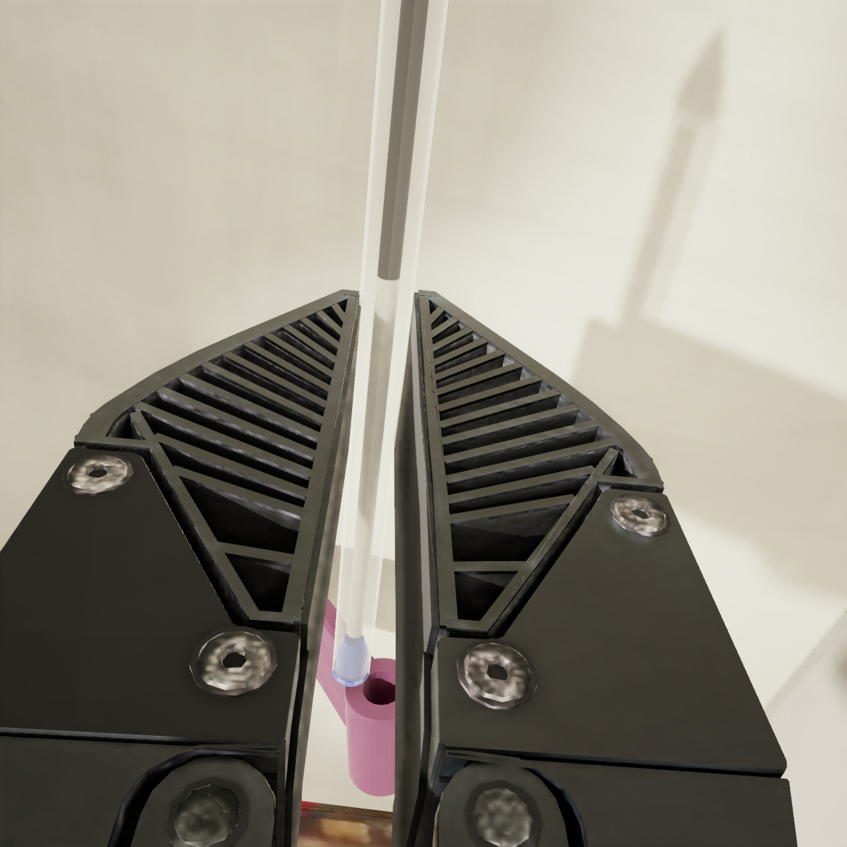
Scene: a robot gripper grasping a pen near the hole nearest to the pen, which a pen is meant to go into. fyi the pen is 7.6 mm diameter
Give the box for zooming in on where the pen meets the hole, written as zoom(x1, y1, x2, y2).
zoom(240, 540, 520, 820)
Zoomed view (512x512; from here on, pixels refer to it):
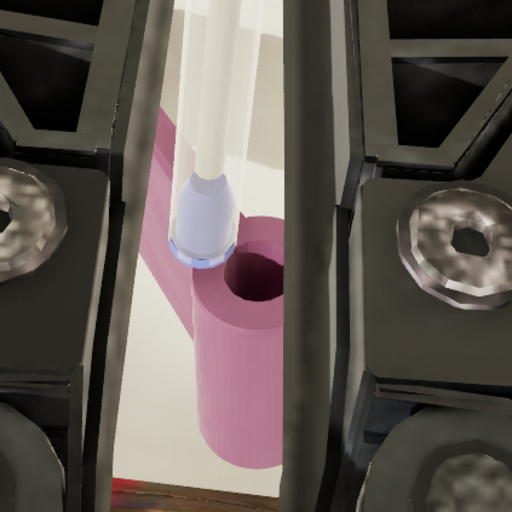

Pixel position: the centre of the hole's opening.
(259, 270)

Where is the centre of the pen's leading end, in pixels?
(201, 245)

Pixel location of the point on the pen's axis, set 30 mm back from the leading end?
(220, 53)

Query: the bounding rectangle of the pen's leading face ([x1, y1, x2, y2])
[168, 217, 235, 274]

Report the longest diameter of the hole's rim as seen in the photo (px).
73 px

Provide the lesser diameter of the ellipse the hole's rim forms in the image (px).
61 px

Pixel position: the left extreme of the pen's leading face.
(167, 245)

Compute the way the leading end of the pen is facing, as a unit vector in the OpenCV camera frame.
[-0.12, 0.83, 0.55]

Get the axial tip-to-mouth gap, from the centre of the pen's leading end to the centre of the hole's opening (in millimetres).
13.7 mm

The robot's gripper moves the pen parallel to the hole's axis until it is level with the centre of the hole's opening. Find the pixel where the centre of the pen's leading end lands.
(204, 320)

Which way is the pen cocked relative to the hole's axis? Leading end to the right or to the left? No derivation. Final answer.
left

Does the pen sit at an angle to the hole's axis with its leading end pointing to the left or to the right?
left

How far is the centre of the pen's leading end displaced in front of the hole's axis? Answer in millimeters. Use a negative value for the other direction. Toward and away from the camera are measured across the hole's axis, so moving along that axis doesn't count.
+6.5

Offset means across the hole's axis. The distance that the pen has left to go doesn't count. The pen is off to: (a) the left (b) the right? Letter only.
a

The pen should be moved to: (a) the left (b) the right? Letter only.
b

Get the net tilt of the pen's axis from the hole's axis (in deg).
5°
